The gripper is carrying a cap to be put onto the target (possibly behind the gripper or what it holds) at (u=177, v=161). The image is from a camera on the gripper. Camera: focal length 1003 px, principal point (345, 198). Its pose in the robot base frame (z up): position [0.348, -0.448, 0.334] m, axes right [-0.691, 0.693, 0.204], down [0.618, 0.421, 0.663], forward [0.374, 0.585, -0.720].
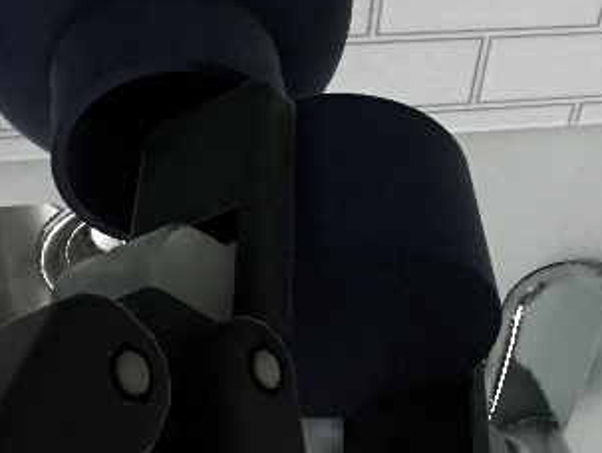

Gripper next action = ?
Tilt the cap's back end 6° right and 7° to the near side, pivoting on its leading end. Move the cap 0.0208 m left and 0.0052 m to the near side. Then slide it straight on.

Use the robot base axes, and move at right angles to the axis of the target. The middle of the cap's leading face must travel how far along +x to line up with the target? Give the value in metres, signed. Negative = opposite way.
0.0127

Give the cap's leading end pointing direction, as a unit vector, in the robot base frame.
[-0.16, -0.02, -0.99]

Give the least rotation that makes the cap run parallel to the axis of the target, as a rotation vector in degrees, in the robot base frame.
[1, -9, 0]

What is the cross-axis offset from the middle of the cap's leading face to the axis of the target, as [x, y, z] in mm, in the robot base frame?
[12.7, -17.2, 0.0]
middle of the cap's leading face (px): (327, 193)
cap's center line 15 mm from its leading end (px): (337, 275)
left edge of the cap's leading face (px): (184, 211)
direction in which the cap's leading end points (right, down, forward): [-0.10, -0.76, 0.64]
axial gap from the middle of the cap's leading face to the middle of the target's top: 0.0081 m
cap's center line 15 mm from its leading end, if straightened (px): (348, 265)
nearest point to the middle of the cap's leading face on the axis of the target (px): (182, 197)
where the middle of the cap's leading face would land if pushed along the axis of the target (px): (317, 159)
